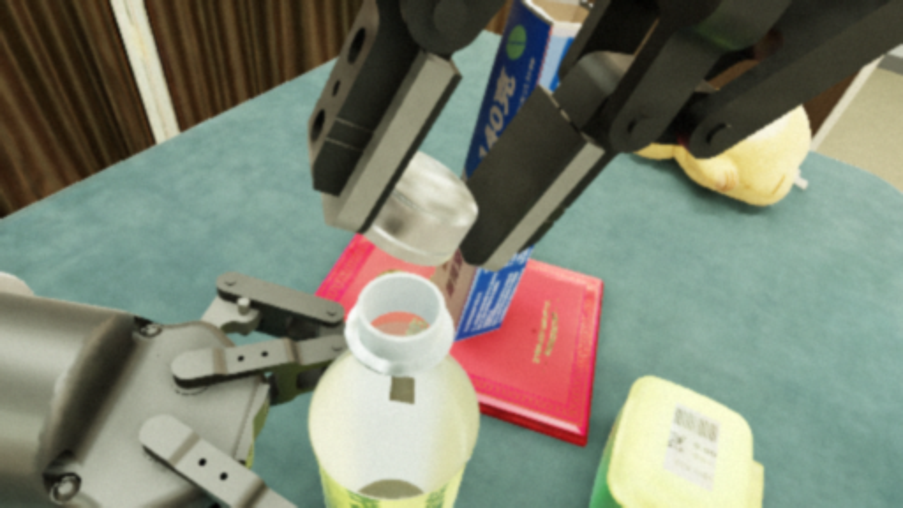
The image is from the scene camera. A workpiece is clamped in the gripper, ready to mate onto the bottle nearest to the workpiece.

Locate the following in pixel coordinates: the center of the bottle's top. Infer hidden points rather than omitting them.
[401, 304]
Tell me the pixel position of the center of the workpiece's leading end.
[399, 222]
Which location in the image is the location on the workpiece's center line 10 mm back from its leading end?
[421, 188]
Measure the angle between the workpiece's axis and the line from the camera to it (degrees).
60°
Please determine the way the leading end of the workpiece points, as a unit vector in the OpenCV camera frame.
[-0.52, 0.70, 0.49]
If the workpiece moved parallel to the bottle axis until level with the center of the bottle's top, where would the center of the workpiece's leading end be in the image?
[394, 317]
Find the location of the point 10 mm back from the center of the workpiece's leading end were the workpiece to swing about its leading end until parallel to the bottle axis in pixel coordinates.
[402, 187]
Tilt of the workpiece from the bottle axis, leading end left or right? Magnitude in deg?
left, 25°
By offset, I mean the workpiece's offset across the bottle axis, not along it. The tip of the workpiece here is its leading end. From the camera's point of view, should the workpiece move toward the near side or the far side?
Toward the far side.
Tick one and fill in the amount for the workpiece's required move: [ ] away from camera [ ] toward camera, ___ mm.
Away from camera, 4.7 mm
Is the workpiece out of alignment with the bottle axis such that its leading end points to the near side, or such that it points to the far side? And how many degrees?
near side, 9°
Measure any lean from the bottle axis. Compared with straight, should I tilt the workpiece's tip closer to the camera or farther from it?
Farther from the camera.
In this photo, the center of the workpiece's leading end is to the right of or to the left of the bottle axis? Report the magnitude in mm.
left, 1.8 mm
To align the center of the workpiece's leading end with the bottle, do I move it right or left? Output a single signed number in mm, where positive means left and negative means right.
-1.8
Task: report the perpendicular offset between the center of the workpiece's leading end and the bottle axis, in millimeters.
5.0 mm
